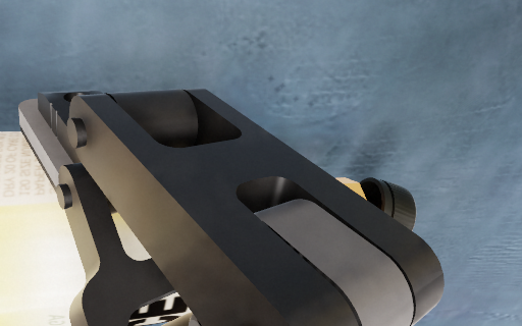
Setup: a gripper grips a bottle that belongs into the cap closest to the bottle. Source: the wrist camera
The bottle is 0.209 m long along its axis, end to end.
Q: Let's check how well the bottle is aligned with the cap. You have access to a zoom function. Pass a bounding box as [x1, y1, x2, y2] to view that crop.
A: [300, 160, 410, 270]
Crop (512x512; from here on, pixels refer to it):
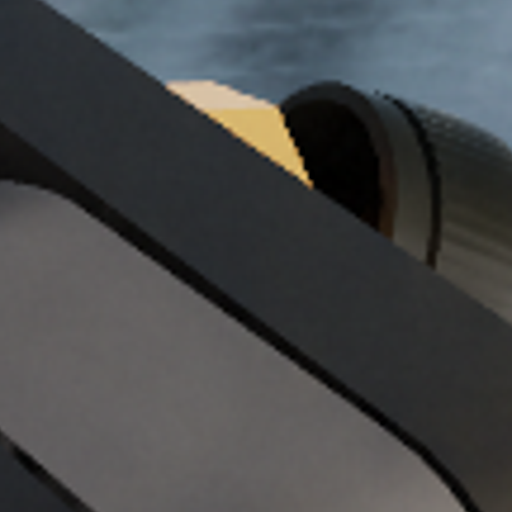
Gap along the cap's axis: 7.5 mm
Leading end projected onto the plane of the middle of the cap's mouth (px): (296, 228)
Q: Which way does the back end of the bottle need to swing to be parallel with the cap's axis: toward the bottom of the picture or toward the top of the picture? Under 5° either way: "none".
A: Up
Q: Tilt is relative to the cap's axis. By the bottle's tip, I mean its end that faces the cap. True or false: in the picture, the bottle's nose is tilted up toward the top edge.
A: True
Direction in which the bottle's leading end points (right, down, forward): [0.89, -0.02, 0.46]
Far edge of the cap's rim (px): (226, 212)
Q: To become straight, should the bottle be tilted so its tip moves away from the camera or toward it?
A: It should be tilted so its tip moves toward the camera.
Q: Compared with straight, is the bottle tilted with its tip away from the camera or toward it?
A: It's tilted with its tip away from the camera.
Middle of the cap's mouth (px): (296, 230)
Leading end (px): (228, 211)
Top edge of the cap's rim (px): (328, 97)
